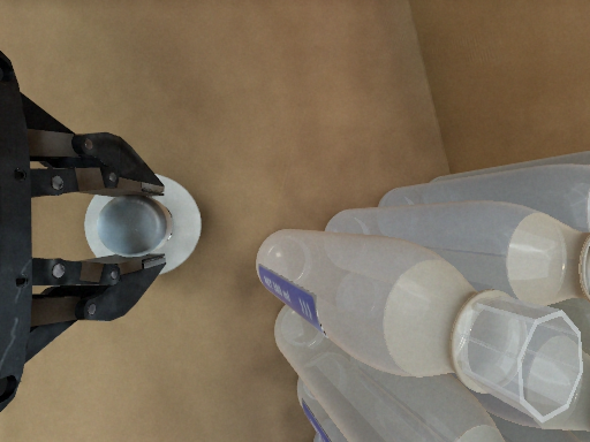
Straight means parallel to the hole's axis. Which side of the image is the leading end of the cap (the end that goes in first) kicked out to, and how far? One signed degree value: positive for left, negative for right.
-7°

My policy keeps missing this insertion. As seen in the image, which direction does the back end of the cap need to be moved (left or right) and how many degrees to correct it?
Right, 7 degrees
